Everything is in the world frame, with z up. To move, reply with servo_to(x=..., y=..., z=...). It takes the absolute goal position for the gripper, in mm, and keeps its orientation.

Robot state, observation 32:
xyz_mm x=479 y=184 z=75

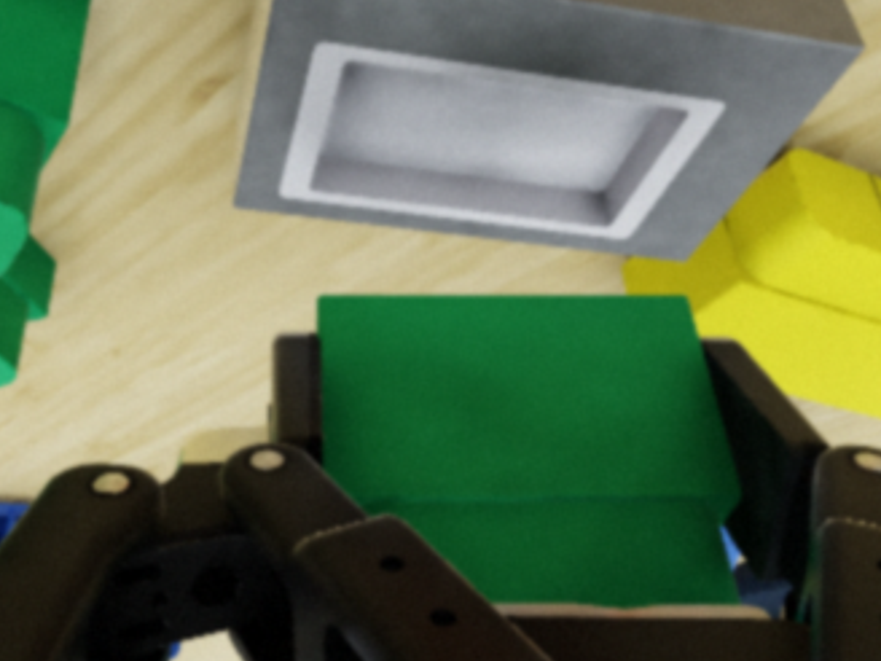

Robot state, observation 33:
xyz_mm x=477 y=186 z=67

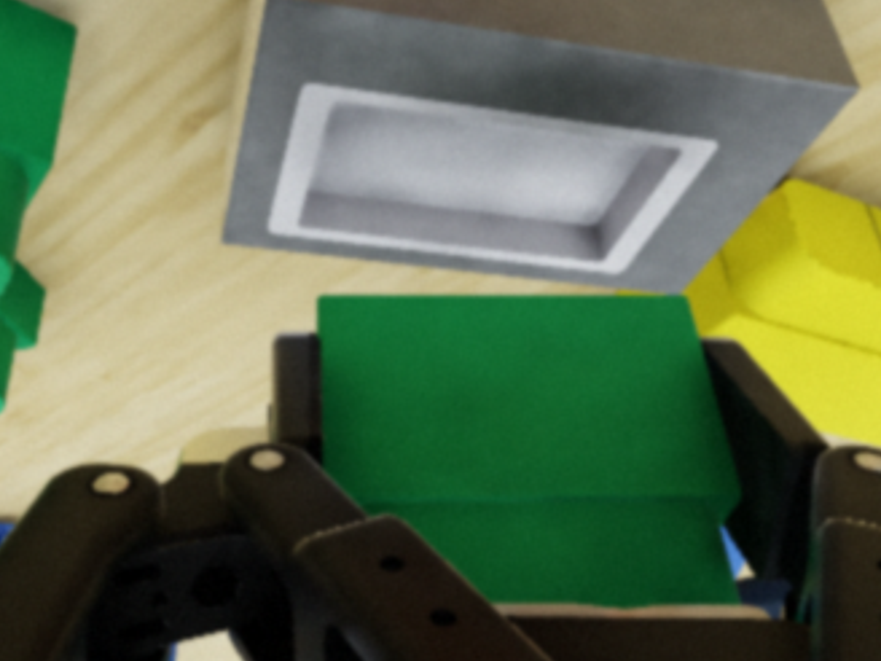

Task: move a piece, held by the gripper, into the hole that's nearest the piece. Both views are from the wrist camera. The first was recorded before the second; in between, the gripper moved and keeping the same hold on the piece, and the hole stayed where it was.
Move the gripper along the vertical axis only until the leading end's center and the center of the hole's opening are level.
servo_to(x=477, y=186, z=31)
